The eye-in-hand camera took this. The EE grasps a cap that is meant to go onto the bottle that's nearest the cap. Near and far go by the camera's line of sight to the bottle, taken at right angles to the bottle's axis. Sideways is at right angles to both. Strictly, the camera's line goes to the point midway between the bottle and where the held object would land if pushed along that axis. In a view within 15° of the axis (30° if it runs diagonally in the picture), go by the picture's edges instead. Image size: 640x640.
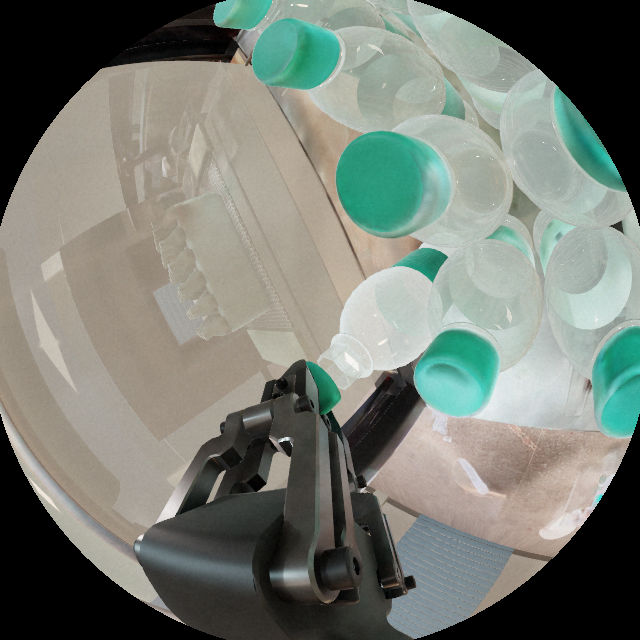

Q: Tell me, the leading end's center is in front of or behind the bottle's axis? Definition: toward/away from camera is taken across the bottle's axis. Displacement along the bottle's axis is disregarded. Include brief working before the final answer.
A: Leading end at [322, 382], bottle at [332, 373]
Gap along the axis ≈ 5.5 mm
Pushed straight on, it lands at [328, 376]
Its miss has a component of 5.3 px away from the viewer
Scale that way ≈ 0.72 px/mm
Offset = 5.3 / 0.72 = 7.4 mm
Final answer: behind
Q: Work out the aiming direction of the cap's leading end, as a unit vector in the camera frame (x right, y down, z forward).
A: [0.72, -0.49, 0.49]
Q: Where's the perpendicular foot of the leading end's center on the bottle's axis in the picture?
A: [326, 378]
